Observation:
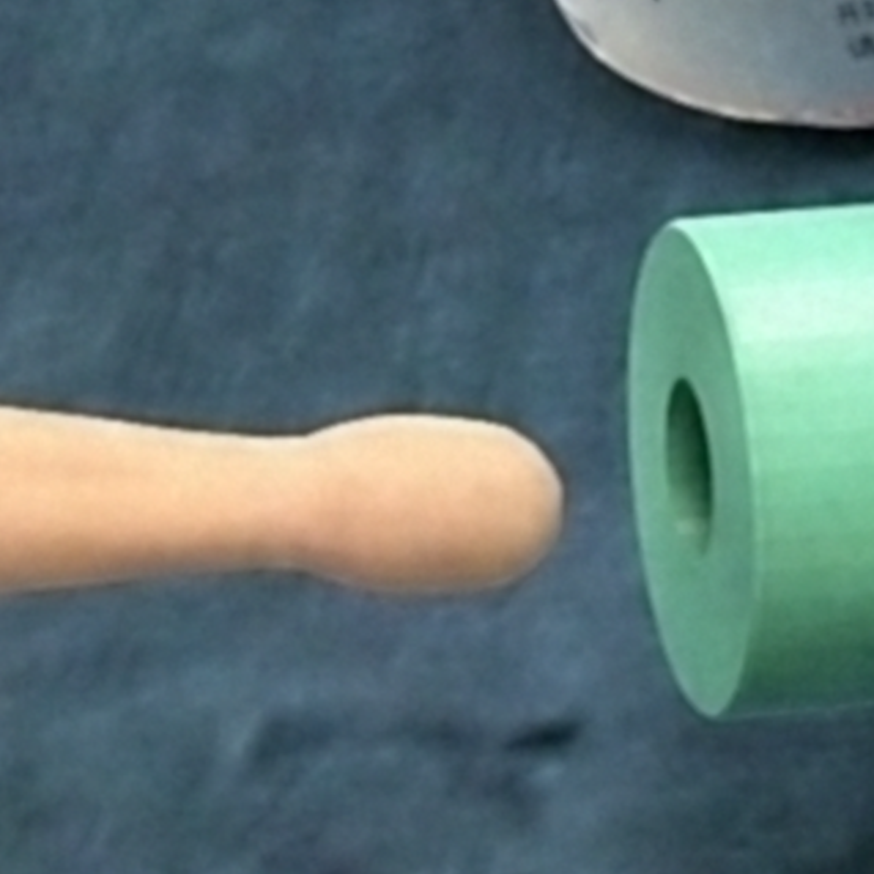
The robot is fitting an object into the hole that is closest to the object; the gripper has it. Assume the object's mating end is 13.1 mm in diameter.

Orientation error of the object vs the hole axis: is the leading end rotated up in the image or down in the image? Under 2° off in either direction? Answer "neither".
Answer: Down
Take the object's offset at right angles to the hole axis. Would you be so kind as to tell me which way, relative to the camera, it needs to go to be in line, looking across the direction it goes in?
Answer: Toward the camera
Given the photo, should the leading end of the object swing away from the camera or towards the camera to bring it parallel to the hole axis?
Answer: Away
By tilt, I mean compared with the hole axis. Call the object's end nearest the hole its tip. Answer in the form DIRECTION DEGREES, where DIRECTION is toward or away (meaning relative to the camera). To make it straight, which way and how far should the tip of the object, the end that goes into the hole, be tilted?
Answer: away 15
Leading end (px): [560, 506]
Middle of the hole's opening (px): [688, 471]
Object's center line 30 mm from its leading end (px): [159, 501]
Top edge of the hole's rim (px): [680, 375]
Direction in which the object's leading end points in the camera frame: [0.99, 0.01, -0.12]
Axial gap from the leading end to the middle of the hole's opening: 10 mm
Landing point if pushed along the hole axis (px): [684, 496]
